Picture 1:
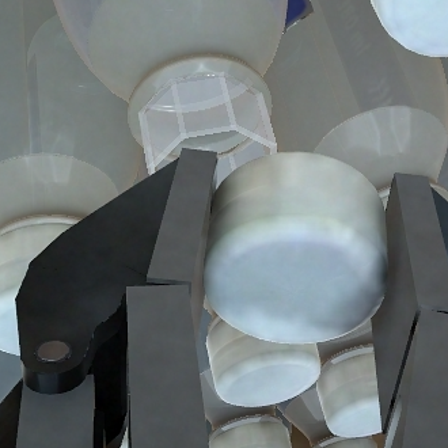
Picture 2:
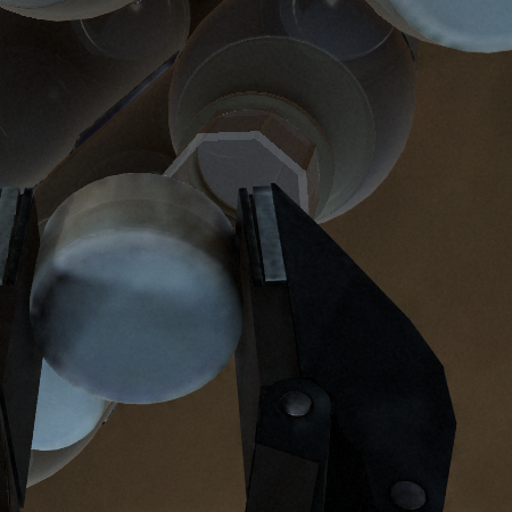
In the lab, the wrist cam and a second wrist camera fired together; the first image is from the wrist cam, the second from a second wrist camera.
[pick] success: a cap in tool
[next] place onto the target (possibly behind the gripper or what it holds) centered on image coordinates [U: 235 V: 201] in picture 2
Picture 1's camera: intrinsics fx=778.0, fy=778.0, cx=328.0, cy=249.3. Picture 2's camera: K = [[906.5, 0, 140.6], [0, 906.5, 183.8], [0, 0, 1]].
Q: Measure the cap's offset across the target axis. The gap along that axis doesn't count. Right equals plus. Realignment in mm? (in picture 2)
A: 12.2 mm

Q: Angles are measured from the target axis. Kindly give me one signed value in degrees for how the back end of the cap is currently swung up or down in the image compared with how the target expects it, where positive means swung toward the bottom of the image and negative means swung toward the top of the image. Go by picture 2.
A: +7°

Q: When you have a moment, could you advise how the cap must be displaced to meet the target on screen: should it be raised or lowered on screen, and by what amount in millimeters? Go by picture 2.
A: Raised, 4.9 mm

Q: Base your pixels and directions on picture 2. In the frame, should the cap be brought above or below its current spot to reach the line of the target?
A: Above

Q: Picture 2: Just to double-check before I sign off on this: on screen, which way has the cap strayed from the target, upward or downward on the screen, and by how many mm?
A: Downward, 4.9 mm

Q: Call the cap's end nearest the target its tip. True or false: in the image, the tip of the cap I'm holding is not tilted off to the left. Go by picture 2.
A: False

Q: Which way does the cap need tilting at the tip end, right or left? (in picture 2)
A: Right

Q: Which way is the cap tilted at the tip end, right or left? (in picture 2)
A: Left
